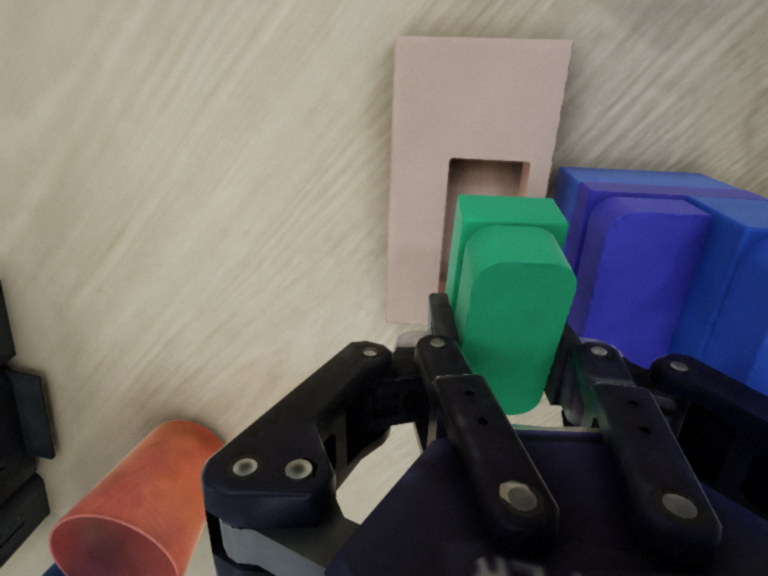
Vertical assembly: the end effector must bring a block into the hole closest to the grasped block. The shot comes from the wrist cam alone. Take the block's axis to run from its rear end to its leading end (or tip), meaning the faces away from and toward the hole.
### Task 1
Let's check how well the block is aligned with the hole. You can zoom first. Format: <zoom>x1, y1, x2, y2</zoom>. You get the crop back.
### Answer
<zoom>330, 20, 710, 400</zoom>
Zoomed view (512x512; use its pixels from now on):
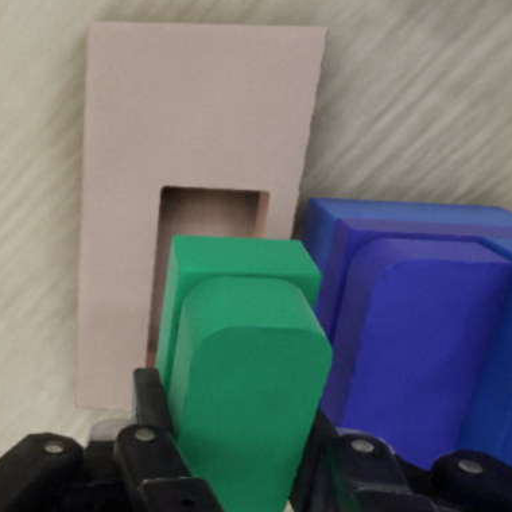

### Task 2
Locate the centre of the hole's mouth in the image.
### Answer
(203, 288)

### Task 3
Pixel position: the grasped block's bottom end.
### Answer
(216, 345)

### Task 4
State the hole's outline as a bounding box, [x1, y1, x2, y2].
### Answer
[144, 185, 270, 381]

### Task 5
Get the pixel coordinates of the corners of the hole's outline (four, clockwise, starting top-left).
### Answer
(160, 185), (270, 191), (240, 381), (144, 373)

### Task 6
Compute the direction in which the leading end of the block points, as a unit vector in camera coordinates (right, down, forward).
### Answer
[0.05, -0.57, 0.82]

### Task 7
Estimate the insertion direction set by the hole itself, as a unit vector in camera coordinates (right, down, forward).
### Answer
[0.13, -0.41, 0.90]

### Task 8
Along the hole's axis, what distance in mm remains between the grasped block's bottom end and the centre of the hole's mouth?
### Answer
40.1 mm

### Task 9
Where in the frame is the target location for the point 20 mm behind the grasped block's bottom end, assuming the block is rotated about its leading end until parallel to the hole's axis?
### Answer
(222, 377)

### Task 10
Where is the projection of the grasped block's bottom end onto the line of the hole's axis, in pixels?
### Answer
(211, 335)

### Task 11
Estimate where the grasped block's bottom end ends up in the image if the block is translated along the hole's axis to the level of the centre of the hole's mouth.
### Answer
(206, 297)

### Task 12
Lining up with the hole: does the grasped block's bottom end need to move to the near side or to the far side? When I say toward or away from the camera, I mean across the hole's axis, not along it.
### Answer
near side

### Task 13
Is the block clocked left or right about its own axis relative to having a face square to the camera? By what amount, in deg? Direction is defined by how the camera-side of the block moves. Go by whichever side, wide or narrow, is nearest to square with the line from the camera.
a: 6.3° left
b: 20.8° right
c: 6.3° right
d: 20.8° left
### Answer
b

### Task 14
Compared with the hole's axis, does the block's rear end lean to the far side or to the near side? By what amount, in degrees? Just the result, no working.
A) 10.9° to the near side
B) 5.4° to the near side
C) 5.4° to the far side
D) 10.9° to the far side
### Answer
D

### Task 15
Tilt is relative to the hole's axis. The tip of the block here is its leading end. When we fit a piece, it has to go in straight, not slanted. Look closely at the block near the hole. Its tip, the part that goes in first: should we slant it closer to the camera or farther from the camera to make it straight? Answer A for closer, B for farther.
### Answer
B

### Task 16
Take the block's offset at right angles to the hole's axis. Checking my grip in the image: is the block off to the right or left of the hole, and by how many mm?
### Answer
Right, 0.7 mm

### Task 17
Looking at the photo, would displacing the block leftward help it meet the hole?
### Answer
Yes

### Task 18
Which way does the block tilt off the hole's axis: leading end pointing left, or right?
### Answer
left

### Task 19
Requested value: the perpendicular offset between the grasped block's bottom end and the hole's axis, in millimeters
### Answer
3.2
